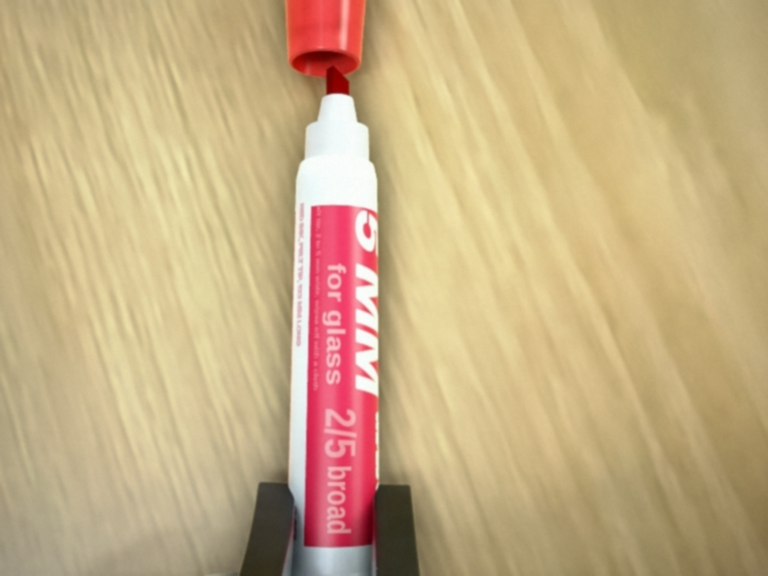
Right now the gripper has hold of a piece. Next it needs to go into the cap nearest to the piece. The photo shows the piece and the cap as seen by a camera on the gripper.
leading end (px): (334, 68)
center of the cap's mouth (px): (324, 63)
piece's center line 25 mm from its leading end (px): (333, 186)
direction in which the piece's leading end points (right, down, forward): [0.00, -0.99, 0.15]
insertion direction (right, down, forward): [0.00, -0.99, 0.15]
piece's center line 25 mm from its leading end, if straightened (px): (333, 185)
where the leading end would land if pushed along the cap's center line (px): (334, 63)
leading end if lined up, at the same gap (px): (324, 68)

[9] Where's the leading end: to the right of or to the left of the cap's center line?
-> right

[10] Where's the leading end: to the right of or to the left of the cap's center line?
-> right

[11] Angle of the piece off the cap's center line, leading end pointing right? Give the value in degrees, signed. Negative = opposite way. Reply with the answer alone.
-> 0

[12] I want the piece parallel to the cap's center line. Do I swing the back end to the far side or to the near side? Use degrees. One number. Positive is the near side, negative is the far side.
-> 0
